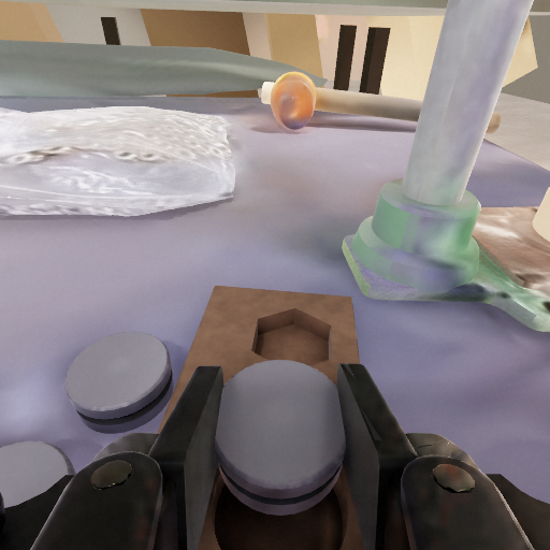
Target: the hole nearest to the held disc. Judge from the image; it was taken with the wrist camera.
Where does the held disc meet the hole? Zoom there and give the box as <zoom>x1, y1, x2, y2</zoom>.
<zoom>110, 260, 400, 550</zoom>
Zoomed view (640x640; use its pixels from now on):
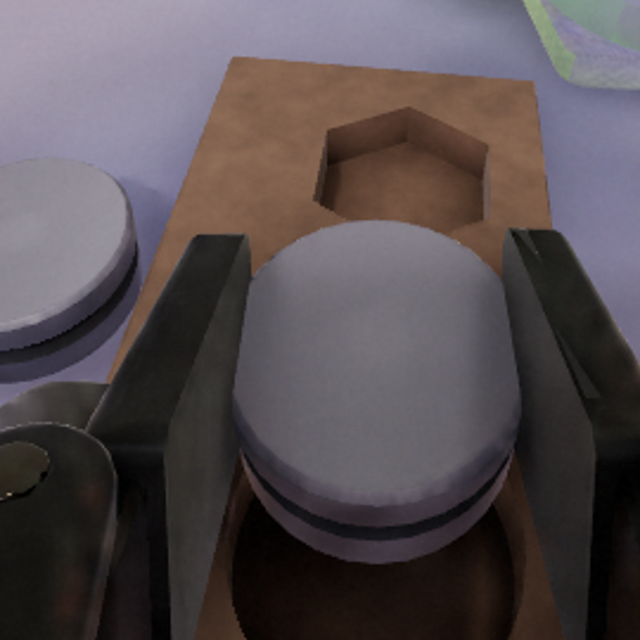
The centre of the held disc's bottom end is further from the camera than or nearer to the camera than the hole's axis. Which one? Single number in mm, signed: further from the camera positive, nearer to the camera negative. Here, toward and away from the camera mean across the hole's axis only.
+10
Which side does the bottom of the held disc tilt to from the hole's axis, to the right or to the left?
Right
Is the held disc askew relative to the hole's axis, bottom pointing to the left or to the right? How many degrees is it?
2 deg right
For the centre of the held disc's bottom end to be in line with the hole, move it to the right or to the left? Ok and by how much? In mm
1 mm right
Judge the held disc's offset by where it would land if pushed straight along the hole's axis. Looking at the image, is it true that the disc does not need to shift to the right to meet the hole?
No
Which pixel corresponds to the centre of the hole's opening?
[375, 530]
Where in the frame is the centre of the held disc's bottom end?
[375, 411]
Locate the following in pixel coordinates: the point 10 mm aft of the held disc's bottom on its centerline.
[376, 365]
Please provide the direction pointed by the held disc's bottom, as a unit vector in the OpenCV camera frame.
[0.01, 0.81, 0.59]
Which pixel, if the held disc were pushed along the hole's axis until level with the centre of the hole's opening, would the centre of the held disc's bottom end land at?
[373, 440]
